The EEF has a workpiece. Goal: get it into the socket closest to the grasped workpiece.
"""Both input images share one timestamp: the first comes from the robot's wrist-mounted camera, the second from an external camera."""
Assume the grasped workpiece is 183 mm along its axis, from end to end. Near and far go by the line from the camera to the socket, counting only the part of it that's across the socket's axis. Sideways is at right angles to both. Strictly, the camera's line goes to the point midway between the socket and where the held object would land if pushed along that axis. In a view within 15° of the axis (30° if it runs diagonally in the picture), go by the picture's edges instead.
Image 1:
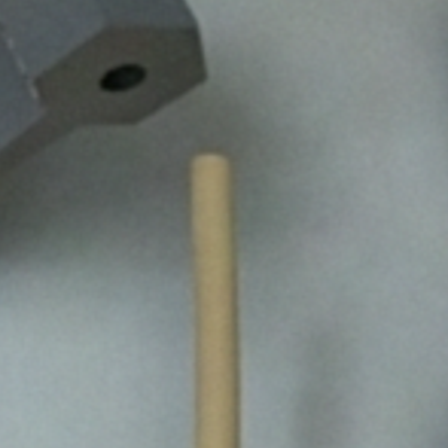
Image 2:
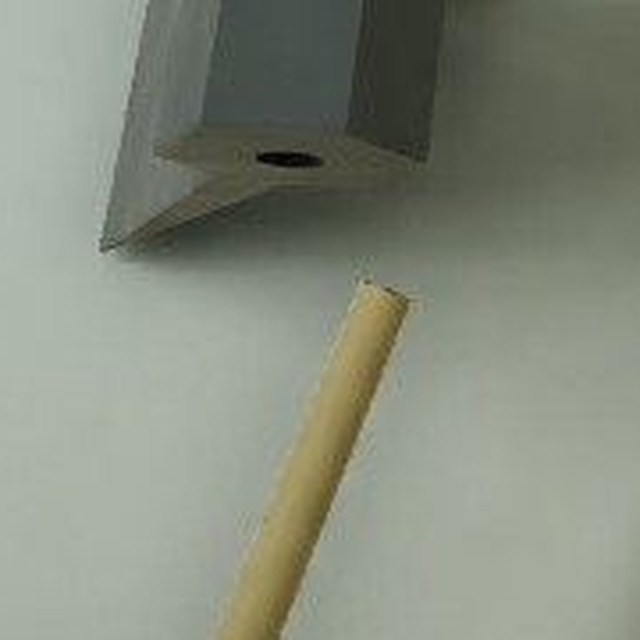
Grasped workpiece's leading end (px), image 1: (210, 164)
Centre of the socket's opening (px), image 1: (122, 78)
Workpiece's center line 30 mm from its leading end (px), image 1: (217, 422)
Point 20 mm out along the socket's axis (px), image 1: (196, 233)
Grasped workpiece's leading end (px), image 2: (386, 289)
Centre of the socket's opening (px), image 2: (290, 159)
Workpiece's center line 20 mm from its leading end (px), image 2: (280, 552)
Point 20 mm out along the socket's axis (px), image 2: (250, 429)
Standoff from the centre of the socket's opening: 9.2 mm
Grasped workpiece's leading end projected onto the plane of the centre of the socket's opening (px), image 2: (400, 173)
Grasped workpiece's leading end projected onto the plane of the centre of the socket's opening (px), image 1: (177, 97)
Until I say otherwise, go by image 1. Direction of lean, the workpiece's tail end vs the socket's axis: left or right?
Left
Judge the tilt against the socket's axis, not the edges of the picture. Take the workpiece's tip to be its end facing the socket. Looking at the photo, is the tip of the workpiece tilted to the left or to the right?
To the right.
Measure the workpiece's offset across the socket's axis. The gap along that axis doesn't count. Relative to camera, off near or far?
Far
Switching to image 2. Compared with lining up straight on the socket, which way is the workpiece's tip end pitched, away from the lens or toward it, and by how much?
Toward the lens, 12°
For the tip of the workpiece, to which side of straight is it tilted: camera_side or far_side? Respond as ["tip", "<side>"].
["tip", "camera_side"]
